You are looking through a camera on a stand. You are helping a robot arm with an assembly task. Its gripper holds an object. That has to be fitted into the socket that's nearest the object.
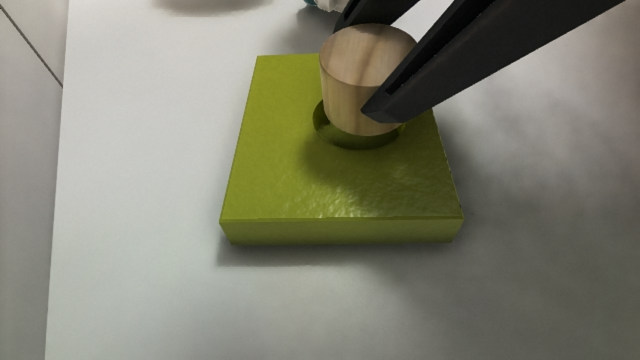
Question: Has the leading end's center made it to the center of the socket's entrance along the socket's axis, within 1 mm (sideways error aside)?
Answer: no

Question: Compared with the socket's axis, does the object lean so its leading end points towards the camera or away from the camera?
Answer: away

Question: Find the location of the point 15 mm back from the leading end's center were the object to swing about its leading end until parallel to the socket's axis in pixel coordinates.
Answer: (369,67)

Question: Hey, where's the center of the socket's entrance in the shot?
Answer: (358,116)

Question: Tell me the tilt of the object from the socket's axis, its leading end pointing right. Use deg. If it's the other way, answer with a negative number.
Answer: 1

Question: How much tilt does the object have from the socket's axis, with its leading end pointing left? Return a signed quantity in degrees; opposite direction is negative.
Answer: -1

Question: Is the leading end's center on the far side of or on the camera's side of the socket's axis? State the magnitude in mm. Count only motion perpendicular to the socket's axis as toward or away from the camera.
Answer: 3 mm to the camera's side

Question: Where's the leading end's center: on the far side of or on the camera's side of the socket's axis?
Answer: camera's side

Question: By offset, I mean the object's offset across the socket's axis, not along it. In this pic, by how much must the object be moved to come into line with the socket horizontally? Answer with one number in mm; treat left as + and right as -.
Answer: +3 mm

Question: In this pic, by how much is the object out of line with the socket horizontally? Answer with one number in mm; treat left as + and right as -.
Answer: -3 mm

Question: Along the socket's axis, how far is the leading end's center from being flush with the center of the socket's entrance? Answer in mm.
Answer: 9 mm

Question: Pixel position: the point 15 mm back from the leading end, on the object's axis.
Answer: (368,69)

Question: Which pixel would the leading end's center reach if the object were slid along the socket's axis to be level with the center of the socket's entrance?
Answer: (365,122)

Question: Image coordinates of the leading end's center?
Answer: (366,103)
